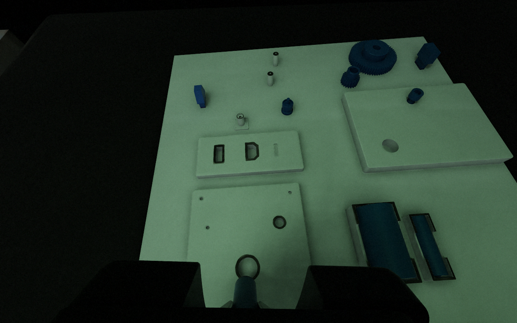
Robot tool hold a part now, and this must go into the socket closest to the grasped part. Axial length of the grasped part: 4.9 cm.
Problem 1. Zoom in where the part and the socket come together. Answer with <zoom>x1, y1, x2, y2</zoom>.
<zoom>200, 223, 300, 323</zoom>
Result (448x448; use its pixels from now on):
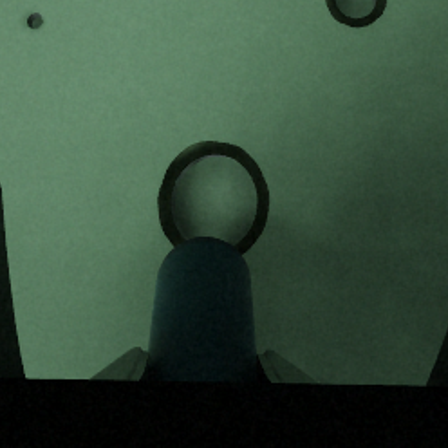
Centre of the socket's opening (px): x=213, y=202
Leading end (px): x=203, y=284
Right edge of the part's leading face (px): x=251, y=282
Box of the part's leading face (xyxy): [156, 235, 250, 333]
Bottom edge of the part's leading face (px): x=202, y=333
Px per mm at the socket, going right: 5.1

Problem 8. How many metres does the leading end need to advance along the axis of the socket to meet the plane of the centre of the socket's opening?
Hard to tell when looking along the axis: probably 0.0140 to 0.0360 m. A side view would settle it.
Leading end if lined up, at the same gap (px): x=202, y=199
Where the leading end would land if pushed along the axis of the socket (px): x=215, y=277

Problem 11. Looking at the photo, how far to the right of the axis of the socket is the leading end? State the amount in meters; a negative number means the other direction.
0.0006

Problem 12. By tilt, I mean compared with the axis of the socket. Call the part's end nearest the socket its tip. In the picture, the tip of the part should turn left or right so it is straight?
right

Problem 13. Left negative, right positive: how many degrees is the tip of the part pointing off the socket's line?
-4.9°

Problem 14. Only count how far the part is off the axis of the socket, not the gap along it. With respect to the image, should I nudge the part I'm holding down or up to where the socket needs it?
up

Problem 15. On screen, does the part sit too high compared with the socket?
No

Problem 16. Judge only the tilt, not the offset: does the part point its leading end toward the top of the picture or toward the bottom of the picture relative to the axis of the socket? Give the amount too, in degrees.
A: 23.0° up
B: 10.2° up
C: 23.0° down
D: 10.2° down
A
